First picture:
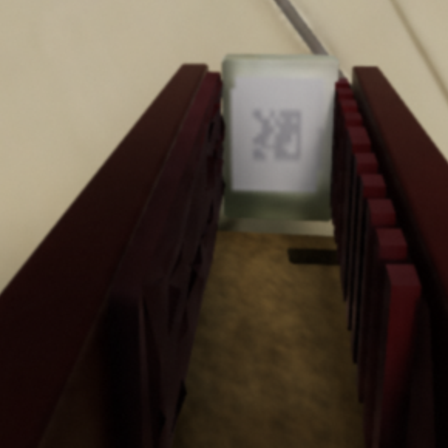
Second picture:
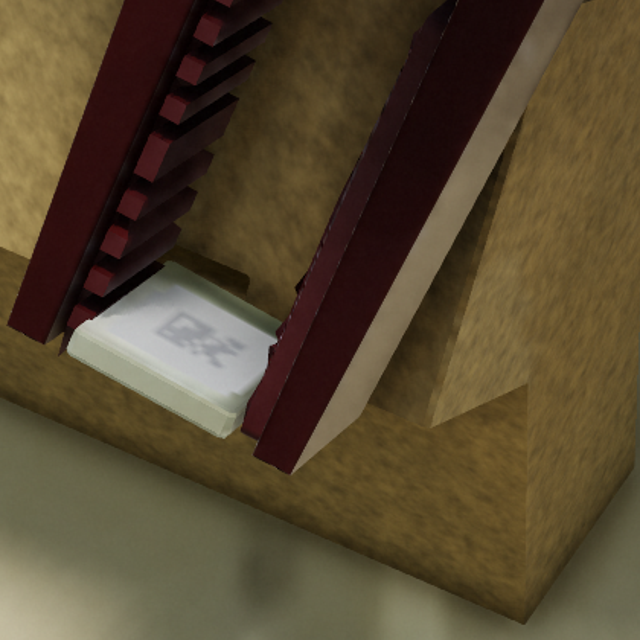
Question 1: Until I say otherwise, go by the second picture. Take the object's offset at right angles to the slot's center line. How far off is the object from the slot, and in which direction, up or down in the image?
7.1 mm down
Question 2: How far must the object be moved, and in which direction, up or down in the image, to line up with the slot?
7.1 mm up
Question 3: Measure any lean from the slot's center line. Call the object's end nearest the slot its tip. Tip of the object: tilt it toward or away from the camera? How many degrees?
Toward, 4°
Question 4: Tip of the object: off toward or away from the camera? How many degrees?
Away, 4°
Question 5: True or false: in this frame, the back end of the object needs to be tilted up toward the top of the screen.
True
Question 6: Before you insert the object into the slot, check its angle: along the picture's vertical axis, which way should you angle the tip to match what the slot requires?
Down
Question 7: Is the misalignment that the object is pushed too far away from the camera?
No
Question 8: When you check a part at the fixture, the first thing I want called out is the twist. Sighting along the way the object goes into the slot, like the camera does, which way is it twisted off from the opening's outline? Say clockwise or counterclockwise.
clockwise
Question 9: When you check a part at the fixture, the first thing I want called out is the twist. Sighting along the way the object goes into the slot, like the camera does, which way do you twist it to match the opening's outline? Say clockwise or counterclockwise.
counterclockwise
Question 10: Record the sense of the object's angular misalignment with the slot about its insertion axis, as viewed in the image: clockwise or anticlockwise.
clockwise
